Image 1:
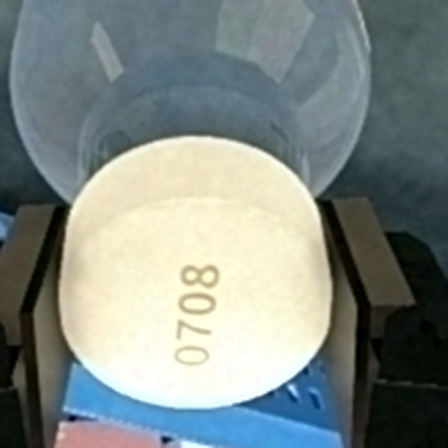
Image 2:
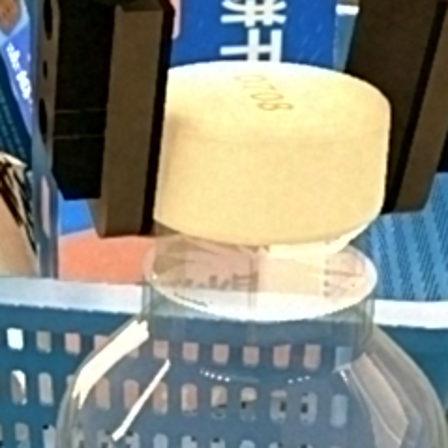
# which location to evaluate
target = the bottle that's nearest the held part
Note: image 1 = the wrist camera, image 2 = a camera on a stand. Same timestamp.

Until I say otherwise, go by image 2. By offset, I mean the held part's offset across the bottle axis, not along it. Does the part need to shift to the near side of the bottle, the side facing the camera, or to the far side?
near
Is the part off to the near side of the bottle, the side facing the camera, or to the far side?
far
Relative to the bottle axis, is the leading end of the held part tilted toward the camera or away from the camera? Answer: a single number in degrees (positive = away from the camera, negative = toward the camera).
0
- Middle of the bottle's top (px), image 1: (194, 218)
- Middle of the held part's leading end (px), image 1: (194, 238)
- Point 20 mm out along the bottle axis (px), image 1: (197, 314)
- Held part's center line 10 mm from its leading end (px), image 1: (195, 284)
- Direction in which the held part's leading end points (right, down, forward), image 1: [-0.01, -0.62, 0.78]
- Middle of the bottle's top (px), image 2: (261, 217)
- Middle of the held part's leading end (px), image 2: (257, 201)
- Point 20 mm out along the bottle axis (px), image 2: (267, 83)
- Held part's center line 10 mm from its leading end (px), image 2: (260, 135)
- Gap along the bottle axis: 1.6 mm
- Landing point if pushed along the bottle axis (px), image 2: (256, 211)
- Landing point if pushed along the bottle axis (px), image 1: (193, 231)
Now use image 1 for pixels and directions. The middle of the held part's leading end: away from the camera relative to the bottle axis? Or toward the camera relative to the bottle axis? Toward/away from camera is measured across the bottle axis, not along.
Away
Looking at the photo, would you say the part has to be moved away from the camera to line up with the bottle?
No
